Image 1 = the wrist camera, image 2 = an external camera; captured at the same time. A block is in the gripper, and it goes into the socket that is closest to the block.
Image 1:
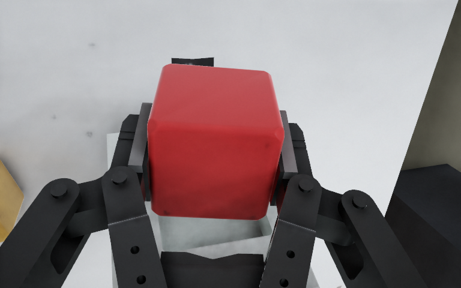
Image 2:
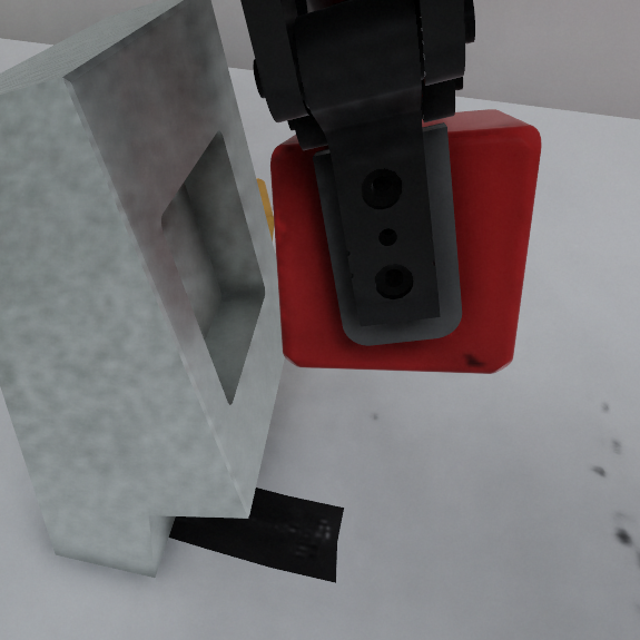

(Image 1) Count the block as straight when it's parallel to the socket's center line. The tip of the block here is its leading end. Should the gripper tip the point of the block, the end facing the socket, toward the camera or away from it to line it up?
Away from it

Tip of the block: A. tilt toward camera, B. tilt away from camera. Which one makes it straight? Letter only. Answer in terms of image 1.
B

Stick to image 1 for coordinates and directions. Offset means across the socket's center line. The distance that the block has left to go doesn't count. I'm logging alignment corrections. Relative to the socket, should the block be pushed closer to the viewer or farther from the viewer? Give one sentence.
It should be pushed farther from the viewer.

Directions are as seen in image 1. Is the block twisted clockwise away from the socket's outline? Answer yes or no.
Yes

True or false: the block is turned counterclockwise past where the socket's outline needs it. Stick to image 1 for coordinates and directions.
False
